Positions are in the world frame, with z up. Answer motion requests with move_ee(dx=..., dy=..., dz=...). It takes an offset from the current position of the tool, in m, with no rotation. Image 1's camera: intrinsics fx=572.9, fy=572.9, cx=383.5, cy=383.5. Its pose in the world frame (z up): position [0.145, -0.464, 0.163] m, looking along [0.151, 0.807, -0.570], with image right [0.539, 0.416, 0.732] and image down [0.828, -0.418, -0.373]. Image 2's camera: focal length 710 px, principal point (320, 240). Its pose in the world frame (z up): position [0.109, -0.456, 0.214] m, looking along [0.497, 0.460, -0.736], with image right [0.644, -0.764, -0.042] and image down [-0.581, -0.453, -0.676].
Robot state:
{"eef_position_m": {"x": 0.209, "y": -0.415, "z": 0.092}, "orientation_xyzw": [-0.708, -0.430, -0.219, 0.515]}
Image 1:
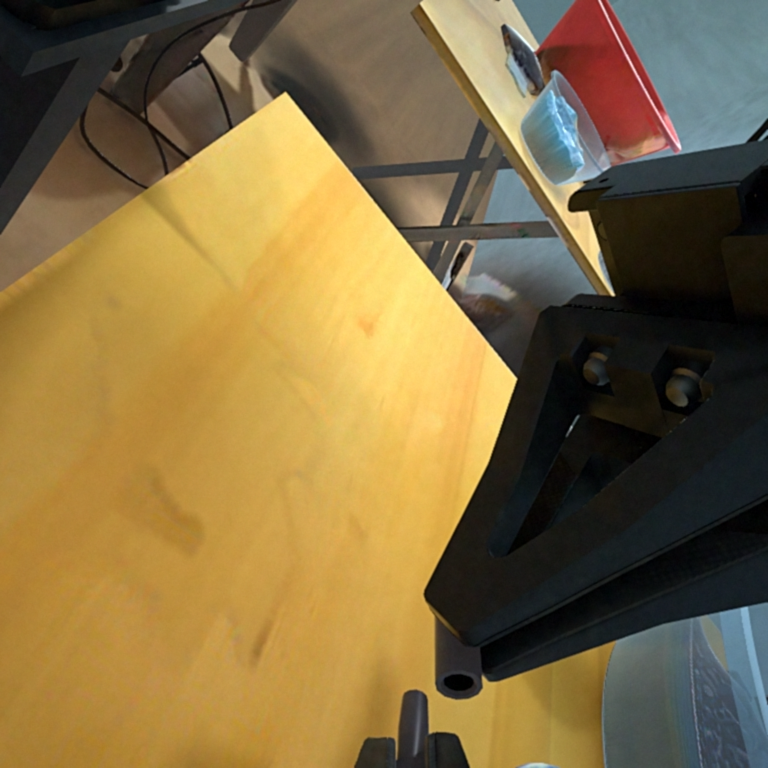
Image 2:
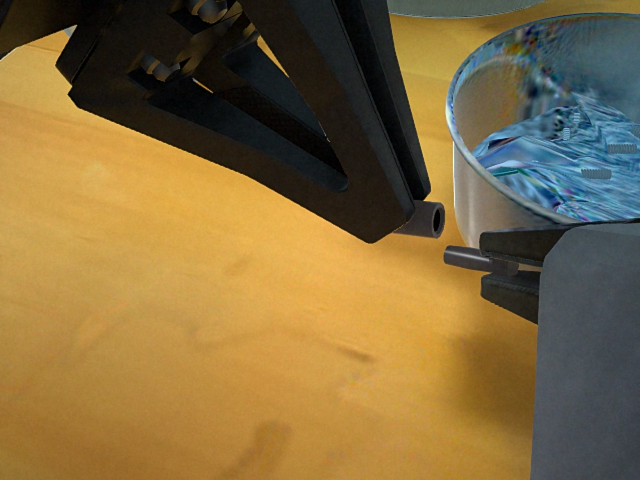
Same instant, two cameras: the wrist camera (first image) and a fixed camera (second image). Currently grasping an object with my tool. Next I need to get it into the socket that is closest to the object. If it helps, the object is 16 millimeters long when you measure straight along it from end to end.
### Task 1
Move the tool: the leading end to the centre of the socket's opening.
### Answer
move_ee(dx=0.004, dy=0.006, dz=0.005)
